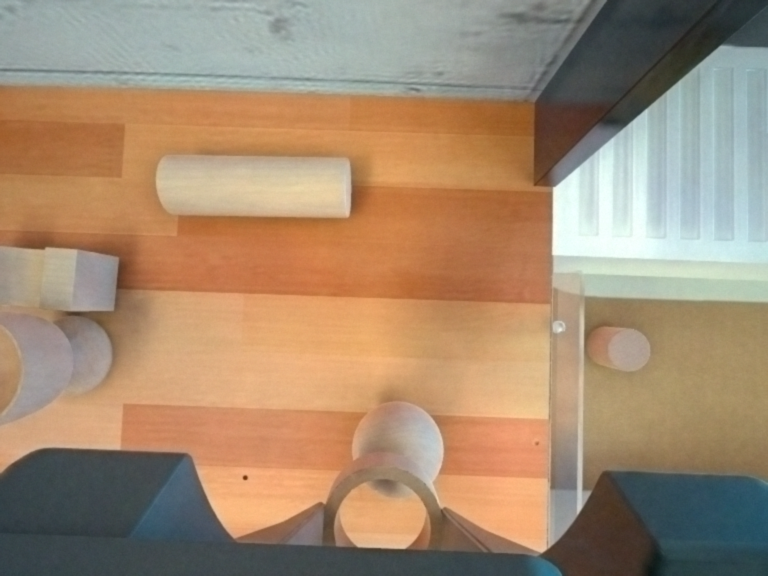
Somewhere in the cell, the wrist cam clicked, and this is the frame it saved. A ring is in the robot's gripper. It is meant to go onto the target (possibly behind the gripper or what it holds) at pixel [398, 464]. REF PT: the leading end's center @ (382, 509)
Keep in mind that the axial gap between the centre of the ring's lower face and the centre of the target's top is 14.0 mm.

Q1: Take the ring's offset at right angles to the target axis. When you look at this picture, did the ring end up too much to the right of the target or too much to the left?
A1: left
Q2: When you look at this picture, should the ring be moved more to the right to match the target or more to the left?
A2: right
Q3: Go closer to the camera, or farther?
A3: Closer.
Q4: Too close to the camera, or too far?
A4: Too far.
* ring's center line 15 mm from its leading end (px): (382, 528)
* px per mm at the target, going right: 2.5
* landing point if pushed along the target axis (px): (382, 492)
